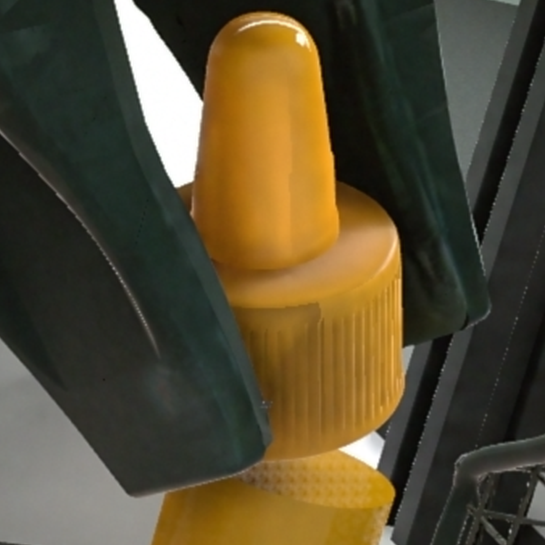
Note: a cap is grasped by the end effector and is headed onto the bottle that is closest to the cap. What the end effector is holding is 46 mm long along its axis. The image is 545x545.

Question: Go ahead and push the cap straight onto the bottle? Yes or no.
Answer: No. Tilt the cap's rear end 13° to the right and 20° further from the camera, pivoting on its lower end. Shift the cap 5.2 mm to the right. Then push it straight on.
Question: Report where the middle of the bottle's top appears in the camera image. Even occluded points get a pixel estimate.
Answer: [288, 463]
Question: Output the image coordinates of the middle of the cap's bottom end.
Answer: [264, 383]
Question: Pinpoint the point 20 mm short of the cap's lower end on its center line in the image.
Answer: [264, 232]
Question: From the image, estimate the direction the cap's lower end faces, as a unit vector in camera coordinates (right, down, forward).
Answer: [0.01, 0.81, 0.58]
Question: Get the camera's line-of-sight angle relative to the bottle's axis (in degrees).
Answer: 73
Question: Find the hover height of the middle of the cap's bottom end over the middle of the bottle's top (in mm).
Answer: 8.6
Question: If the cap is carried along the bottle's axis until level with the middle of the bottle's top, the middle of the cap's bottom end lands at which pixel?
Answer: [243, 452]
